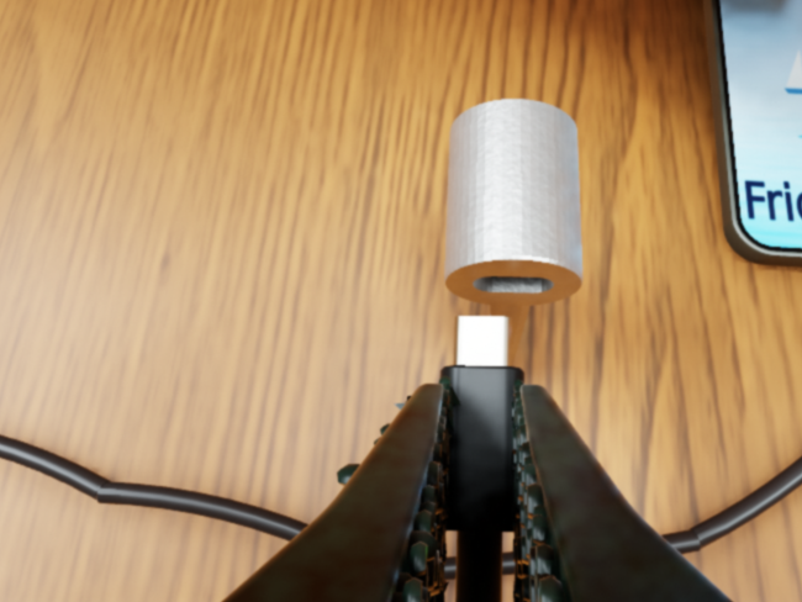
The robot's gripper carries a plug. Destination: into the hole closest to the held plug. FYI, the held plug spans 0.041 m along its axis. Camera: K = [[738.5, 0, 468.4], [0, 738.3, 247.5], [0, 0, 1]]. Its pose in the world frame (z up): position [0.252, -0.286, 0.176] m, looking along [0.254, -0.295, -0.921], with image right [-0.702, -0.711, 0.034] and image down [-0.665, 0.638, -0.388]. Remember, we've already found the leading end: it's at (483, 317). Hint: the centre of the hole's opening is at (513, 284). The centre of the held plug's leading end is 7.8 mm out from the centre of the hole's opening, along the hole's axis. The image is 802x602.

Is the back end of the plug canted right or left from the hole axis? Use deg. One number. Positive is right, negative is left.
0
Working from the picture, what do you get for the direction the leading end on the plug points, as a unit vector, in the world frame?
[0.70, -0.71, 0.07]
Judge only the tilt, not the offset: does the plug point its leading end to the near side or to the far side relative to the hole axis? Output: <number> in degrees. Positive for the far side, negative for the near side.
-4
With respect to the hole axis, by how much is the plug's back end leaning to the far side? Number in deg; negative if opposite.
4
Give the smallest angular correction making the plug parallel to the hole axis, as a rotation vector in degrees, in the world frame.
[3, 3, 0]
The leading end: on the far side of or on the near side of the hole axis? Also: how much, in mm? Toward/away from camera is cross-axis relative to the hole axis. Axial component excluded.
7.3 mm to the near side
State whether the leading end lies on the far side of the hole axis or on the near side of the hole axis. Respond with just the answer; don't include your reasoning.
near side
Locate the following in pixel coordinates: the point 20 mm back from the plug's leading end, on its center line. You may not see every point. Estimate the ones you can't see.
(480, 460)
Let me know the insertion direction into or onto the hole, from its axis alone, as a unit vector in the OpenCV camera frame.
[0.02, -0.92, 0.39]
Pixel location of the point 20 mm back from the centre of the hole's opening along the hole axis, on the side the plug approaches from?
(513, 411)
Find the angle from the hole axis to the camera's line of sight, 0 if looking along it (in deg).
70
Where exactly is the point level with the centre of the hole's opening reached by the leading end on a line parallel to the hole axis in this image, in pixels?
(483, 267)
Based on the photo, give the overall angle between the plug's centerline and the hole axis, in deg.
4
